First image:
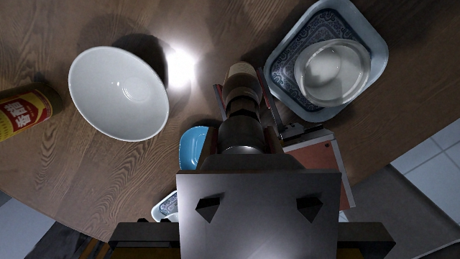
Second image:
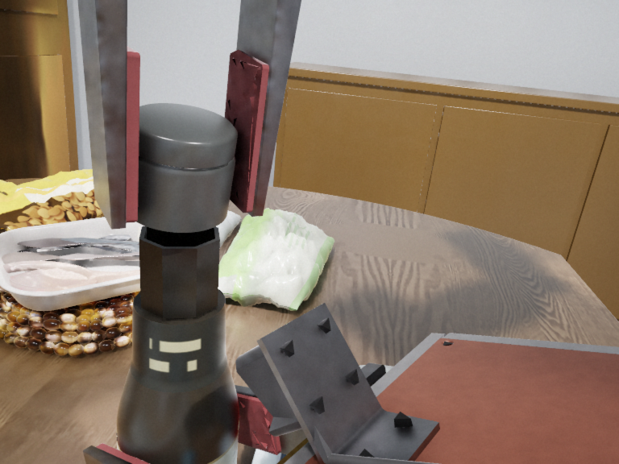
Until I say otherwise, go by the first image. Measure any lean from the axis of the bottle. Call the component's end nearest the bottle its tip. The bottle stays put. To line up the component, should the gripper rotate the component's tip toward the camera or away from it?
Rotate the tip 11° away from the camera.
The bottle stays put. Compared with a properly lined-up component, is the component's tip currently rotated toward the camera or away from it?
The tip is rotated 11° toward the camera.
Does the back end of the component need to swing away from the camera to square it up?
No
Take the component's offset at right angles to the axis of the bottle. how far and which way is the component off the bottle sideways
2.2 mm left
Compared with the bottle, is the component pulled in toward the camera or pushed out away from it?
Pushed out
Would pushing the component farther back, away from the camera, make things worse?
Yes
